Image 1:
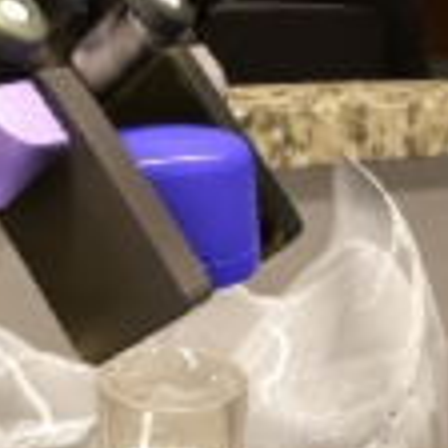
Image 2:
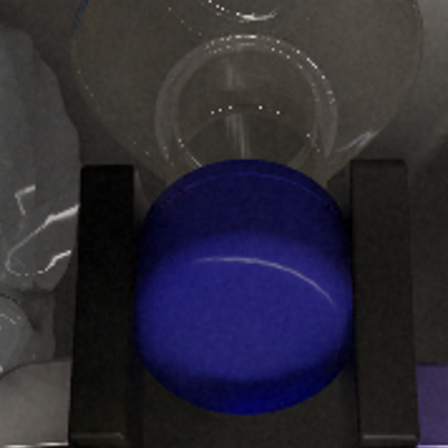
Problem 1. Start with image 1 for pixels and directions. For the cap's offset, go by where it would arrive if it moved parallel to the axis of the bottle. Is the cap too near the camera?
No
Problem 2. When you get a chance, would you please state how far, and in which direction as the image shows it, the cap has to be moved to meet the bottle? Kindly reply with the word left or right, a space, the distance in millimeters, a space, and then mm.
right 1.7 mm
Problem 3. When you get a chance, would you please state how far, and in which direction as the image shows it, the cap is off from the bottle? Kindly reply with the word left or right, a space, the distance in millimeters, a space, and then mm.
left 1.7 mm
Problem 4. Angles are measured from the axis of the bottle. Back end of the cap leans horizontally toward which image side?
Left
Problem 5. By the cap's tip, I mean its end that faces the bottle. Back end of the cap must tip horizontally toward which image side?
Right
